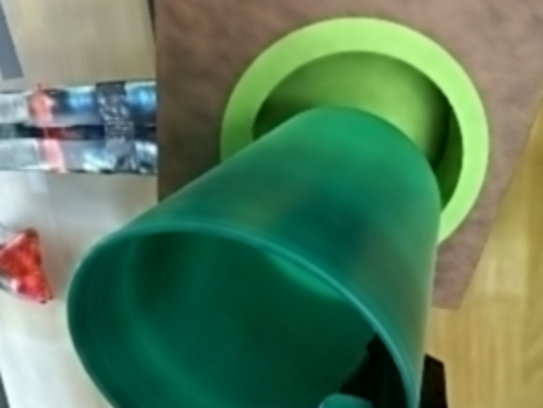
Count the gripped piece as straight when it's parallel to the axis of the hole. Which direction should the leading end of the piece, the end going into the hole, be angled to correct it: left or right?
left
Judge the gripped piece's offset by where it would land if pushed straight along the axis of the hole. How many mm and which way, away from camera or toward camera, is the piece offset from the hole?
4.7 mm away from the camera.
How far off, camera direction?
4.7 mm too far from the camera.
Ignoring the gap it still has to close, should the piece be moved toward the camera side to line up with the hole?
Yes
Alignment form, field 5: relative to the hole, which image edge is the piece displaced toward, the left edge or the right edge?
Left edge
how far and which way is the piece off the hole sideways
3.9 mm left
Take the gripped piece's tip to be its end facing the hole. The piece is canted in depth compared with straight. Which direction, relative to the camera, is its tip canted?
Away from the camera
